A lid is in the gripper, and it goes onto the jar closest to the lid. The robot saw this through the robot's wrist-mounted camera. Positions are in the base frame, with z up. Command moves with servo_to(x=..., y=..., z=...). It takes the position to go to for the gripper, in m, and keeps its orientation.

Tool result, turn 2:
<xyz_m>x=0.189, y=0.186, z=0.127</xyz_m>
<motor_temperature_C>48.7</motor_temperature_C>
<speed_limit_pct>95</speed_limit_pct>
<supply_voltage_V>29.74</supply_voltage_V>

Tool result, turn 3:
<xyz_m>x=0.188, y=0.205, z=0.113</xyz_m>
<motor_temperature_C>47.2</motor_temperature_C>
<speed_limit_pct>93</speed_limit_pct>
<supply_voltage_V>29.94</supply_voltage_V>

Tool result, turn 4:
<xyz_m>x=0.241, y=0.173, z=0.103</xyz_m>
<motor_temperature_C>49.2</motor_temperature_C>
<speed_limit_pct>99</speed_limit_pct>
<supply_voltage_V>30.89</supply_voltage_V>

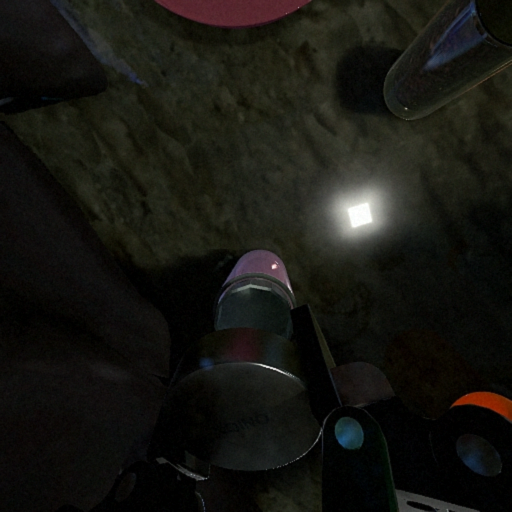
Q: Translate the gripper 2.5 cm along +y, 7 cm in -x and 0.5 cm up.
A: servo_to(x=0.171, y=0.198, z=0.108)

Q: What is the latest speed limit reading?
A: 99%
